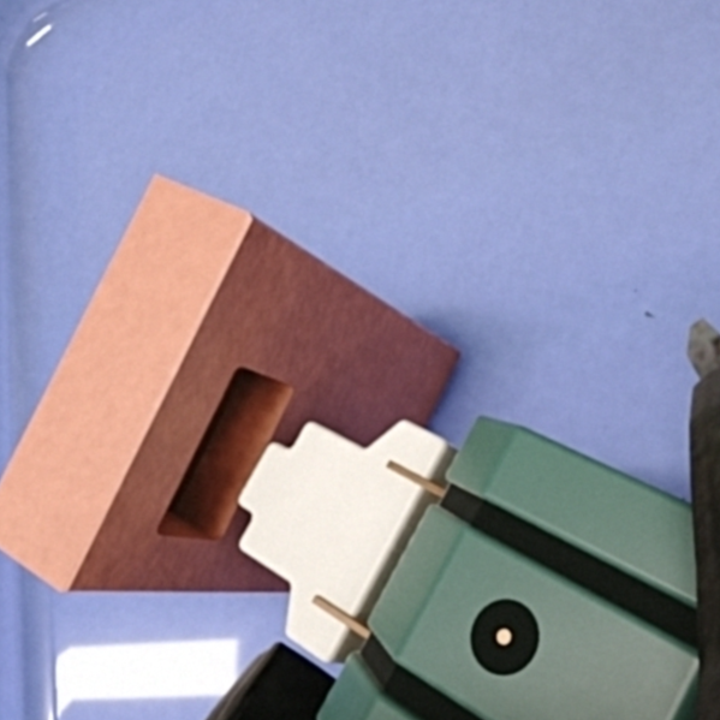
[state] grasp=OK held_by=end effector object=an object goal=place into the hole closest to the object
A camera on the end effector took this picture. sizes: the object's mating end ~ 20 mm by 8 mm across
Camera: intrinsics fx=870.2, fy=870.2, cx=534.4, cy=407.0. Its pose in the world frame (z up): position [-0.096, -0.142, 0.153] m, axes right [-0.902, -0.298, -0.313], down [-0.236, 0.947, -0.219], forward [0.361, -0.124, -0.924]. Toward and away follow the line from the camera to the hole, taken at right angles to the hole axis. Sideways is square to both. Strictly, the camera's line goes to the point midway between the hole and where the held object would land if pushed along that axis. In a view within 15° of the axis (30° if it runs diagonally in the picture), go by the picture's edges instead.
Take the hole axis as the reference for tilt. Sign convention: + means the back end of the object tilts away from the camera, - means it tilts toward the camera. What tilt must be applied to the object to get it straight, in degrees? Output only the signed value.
+5

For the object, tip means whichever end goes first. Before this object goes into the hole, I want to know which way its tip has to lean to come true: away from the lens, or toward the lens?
Toward the lens

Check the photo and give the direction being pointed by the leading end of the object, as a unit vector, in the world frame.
[0.98, -0.16, -0.08]

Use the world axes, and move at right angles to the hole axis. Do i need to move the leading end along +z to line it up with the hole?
Yes

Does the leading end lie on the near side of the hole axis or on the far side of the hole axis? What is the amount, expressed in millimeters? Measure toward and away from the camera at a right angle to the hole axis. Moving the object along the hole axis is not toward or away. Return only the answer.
2.5 mm to the far side

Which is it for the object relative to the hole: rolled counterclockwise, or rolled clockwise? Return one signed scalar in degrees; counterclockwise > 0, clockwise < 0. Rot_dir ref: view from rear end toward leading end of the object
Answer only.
-5
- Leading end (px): [269, 477]
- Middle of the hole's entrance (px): [228, 456]
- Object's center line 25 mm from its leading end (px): [397, 552]
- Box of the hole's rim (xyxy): [154, 364, 295, 540]
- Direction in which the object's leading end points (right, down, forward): [-0.82, -0.36, 0.45]
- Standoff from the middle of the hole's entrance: 6.1 mm
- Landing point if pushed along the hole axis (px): [239, 460]
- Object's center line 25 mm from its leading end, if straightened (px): [405, 553]
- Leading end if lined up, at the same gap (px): [259, 474]
